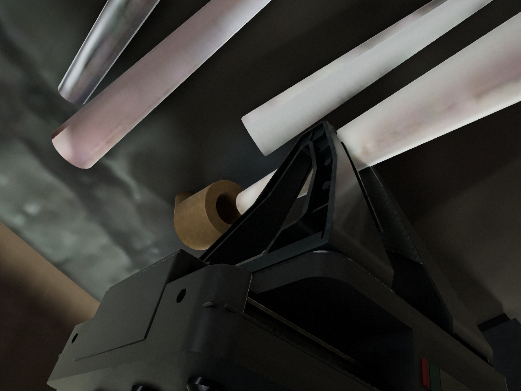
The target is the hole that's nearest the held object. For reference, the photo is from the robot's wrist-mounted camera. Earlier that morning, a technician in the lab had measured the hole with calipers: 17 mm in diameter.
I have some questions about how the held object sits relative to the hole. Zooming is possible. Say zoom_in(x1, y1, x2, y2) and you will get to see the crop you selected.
zoom_in(200, 160, 300, 260)
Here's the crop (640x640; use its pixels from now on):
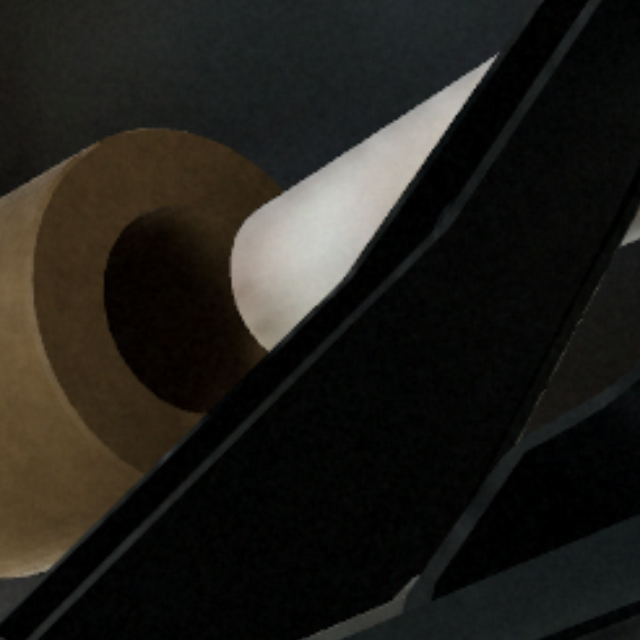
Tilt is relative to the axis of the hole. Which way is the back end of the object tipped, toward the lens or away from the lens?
Away from the lens
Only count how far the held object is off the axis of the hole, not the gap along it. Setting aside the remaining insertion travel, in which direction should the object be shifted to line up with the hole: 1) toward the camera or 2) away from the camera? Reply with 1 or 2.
2
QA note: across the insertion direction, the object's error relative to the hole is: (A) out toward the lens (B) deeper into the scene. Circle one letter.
A
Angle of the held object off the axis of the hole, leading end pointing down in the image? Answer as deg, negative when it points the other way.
+3
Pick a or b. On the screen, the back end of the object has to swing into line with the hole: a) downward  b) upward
a
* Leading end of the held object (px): (296, 291)
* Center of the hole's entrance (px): (195, 308)
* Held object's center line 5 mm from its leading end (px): (338, 268)
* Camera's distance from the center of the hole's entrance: 20.2 cm
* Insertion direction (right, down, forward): [-0.62, 0.29, 0.72]
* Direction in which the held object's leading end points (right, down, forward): [-0.64, 0.35, 0.69]
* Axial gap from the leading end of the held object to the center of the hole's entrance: 15 mm
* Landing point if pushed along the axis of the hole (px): (180, 344)
